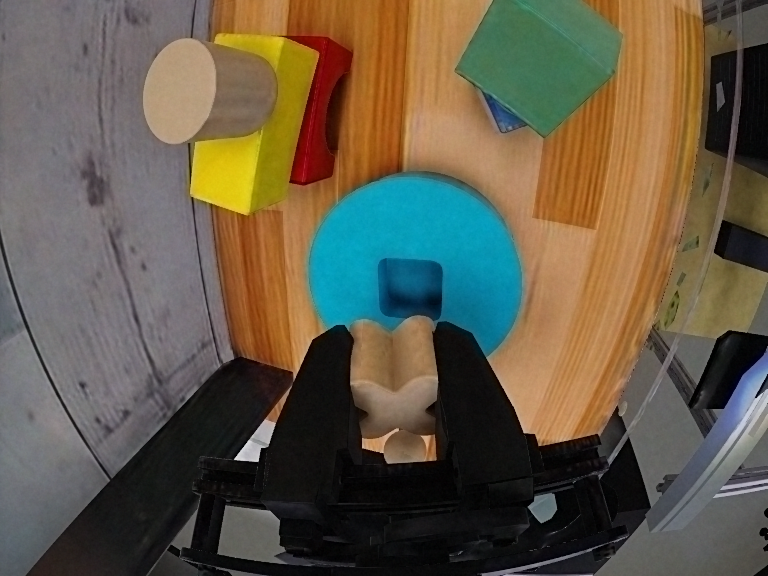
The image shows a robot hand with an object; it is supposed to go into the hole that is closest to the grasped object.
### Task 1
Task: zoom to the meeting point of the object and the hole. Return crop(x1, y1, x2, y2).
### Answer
crop(270, 250, 490, 470)
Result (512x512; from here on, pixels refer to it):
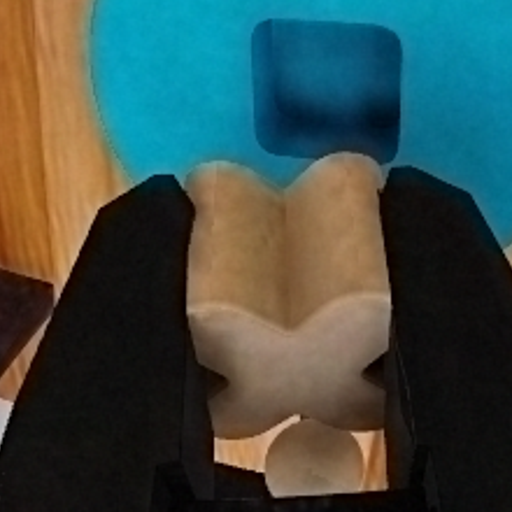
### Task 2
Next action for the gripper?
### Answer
Tilt the object's back end 17° left and 3° closer to the camera, pivoting on its leading end. Move the object 3 mm left and 2 mm closer to the camera. Then push it straight in.
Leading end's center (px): (287, 232)
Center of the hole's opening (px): (325, 93)
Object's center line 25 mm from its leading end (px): (294, 379)
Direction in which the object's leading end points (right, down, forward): [-0.01, -0.54, 0.84]
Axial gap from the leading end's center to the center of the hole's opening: 38 mm
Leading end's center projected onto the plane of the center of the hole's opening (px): (335, 111)
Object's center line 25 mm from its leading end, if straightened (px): (237, 353)
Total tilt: 17°
